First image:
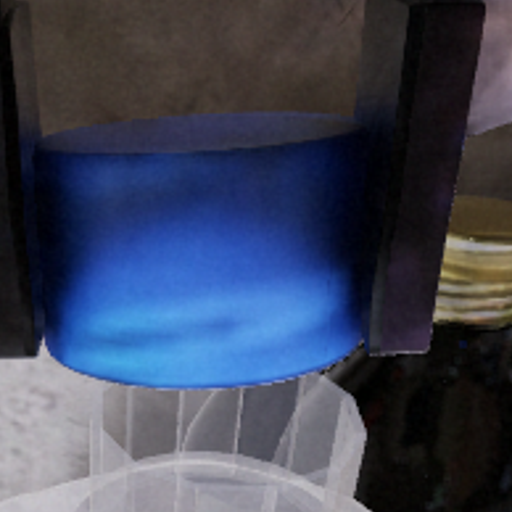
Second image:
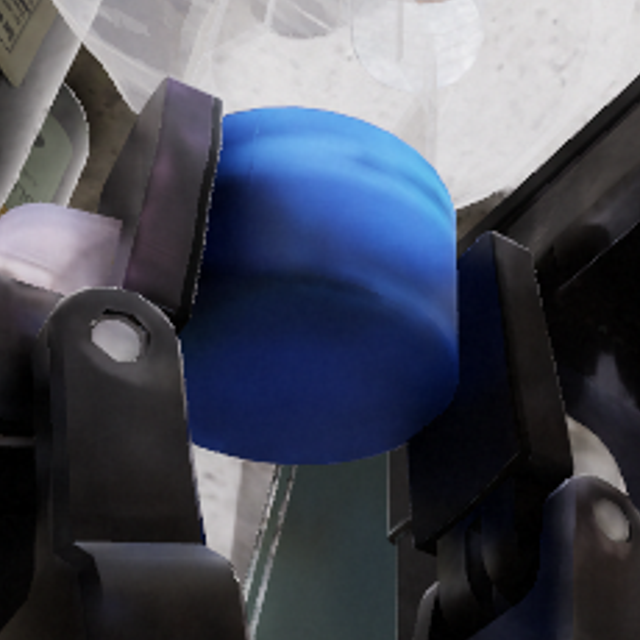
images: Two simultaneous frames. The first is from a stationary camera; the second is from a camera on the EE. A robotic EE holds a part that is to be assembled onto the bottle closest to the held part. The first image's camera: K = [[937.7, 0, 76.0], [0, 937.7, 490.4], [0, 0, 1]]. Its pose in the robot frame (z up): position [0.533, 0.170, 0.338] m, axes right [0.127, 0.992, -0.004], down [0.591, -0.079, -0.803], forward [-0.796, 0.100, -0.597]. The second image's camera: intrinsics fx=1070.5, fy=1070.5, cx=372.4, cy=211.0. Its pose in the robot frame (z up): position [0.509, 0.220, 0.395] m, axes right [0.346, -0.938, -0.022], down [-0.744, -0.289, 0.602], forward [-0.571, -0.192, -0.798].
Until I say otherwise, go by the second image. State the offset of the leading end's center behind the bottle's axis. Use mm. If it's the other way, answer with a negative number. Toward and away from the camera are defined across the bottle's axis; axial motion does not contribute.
7.8
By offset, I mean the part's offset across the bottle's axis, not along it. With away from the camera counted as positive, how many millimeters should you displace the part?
-7.8 mm
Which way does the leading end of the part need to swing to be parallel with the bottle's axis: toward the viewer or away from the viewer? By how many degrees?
10.7° away
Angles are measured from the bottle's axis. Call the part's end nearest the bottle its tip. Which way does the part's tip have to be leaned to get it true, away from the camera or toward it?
Away
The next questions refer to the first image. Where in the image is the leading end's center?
(200,337)
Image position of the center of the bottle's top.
(225,412)
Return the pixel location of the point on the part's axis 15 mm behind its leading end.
(199,223)
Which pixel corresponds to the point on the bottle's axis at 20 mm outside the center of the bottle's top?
(240,270)
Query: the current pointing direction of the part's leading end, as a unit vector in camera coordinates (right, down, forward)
[0.07, 0.89, 0.45]
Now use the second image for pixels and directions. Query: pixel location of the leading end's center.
(300,217)
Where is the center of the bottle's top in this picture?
(306,139)
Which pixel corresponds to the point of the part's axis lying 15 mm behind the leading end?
(289,305)
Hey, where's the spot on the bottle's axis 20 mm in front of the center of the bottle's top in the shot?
(295,230)
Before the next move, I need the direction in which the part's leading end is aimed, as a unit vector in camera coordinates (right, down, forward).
[0.05, -0.74, 0.67]
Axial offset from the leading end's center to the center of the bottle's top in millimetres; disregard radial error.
7.3 mm
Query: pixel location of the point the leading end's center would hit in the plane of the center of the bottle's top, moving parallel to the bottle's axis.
(304,185)
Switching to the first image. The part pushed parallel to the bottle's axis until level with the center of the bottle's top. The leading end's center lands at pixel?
(196,385)
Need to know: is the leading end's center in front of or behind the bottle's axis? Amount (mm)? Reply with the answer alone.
6.6 mm behind
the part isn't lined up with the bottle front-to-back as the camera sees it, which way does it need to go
forward, toward the camera
